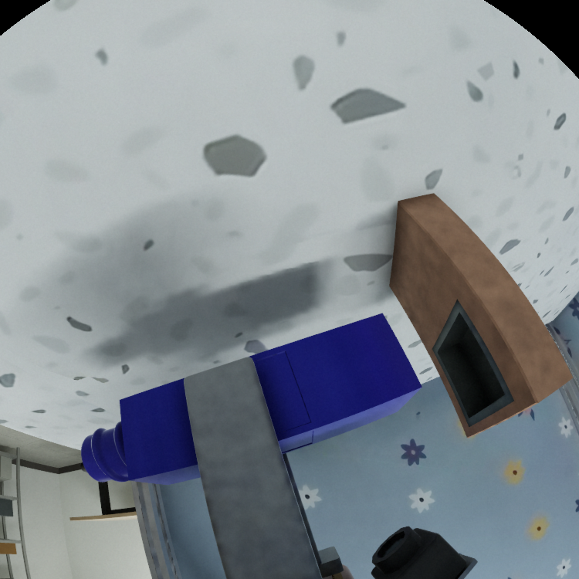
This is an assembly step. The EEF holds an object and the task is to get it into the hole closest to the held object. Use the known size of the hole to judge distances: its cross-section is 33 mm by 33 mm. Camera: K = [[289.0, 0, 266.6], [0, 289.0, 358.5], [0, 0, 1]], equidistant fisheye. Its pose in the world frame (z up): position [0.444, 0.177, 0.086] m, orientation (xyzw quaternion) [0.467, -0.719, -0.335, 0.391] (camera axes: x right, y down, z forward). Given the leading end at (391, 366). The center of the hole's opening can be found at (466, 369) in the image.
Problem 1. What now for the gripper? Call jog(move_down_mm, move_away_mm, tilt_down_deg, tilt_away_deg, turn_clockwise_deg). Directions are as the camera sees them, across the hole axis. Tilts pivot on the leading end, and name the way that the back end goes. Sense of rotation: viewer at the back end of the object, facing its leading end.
jog(12.6, -4.4, 0, 7, -1)

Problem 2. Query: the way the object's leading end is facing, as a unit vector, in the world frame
[-0.12, -0.99, -0.03]

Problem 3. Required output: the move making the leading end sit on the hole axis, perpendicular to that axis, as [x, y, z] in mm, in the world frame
[1.0, 0.0, 13.3]

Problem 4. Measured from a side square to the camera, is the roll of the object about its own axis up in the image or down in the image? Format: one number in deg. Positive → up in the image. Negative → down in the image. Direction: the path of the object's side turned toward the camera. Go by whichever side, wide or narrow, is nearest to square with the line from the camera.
17

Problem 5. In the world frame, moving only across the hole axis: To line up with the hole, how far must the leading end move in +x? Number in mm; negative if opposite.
1

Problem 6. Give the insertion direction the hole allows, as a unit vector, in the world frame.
[0.00, -1.00, 0.00]
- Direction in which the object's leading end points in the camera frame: [0.95, -0.31, 0.00]
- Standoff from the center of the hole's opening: 28 mm
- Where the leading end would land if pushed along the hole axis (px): (450, 342)
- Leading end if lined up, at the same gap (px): (406, 396)
